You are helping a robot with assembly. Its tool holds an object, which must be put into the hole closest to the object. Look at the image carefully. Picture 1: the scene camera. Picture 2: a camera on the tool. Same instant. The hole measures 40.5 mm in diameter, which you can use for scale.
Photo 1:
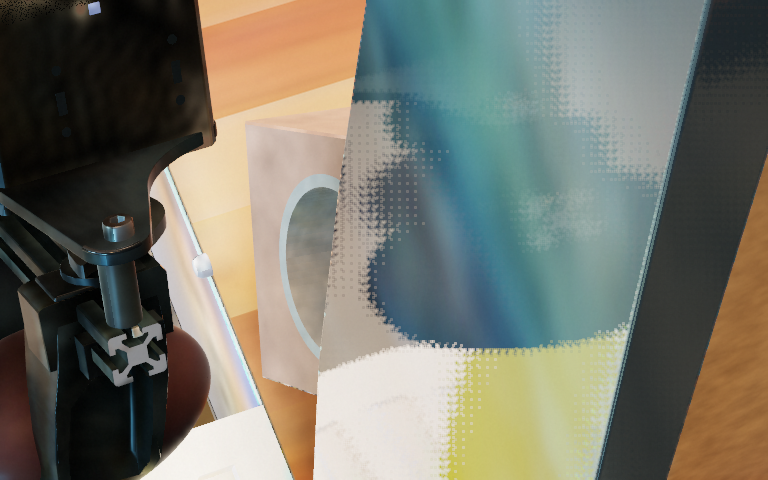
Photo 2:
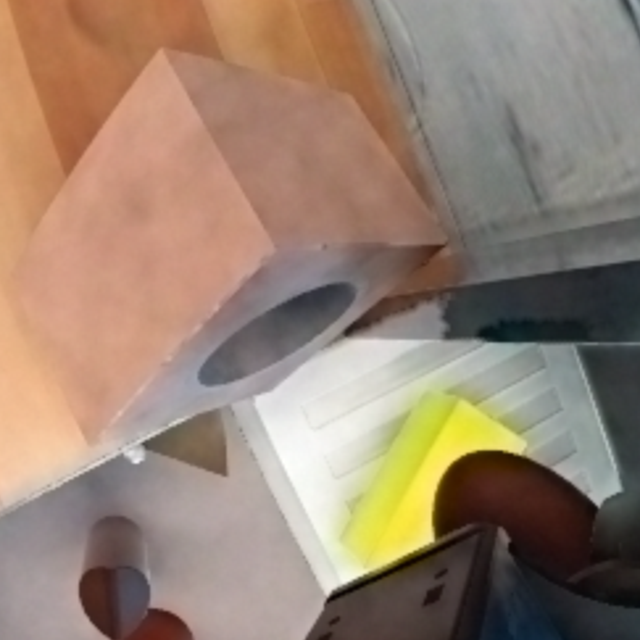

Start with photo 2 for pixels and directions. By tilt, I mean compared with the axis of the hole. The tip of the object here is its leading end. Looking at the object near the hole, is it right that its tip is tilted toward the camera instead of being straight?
Yes
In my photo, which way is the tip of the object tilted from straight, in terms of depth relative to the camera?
Toward the camera
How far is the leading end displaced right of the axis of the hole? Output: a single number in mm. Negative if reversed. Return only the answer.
19
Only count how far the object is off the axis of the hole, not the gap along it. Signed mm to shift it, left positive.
19 mm
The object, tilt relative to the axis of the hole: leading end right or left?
Left
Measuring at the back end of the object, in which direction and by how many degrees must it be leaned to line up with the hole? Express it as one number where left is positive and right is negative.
+4°
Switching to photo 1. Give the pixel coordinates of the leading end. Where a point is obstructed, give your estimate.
x=203, y=358
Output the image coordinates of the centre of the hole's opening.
x=331, y=273
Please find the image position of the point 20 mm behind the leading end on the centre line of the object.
x=122, y=391
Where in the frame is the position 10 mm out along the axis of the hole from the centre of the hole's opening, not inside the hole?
x=294, y=280
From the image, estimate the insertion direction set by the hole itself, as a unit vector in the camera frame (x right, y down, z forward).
[0.83, -0.15, 0.54]
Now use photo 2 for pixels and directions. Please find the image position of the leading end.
x=456, y=460
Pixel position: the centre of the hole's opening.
x=278, y=336
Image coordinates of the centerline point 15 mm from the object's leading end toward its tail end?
x=496, y=514
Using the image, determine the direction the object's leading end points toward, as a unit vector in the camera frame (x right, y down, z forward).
[-0.58, -0.81, -0.11]
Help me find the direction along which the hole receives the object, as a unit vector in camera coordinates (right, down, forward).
[-0.54, -0.84, 0.07]
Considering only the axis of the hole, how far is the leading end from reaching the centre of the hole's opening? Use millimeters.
44 mm
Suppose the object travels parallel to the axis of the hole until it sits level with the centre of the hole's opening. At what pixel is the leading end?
x=350, y=291
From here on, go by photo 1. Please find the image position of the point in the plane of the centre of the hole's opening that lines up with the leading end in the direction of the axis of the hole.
x=371, y=324
